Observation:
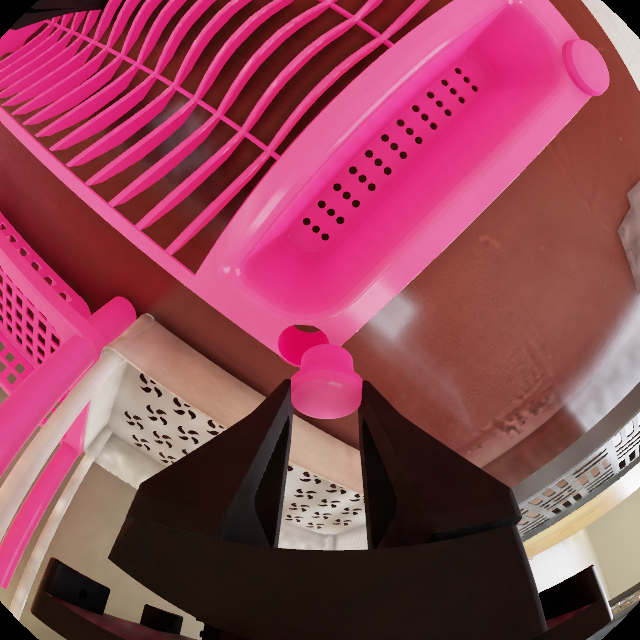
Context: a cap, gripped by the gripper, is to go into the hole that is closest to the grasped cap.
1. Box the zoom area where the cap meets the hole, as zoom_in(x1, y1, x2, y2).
zoom_in(270, 310, 420, 460)
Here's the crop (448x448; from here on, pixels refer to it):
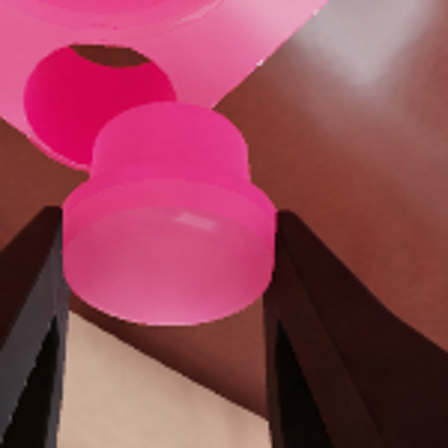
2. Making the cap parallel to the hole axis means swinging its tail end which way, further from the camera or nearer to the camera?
nearer
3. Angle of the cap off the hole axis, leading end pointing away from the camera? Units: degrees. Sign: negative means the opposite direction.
-11
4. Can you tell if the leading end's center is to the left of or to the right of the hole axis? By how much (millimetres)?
11.1 mm right
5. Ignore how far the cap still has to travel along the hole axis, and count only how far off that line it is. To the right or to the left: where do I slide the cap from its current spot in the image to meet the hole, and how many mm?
To the left, 11.1 mm
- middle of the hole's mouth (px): [100, 106]
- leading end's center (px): [170, 156]
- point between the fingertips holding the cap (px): [167, 244]
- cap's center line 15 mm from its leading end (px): [168, 240]
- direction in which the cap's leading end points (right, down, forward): [0.03, -0.64, 0.77]
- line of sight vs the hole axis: 34 degrees
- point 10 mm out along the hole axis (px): [93, 144]
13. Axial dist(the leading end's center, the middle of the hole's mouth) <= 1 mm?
no
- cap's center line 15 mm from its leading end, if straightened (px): [166, 225]
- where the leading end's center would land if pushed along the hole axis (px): [172, 111]
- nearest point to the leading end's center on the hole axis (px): [92, 151]
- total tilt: 11 degrees
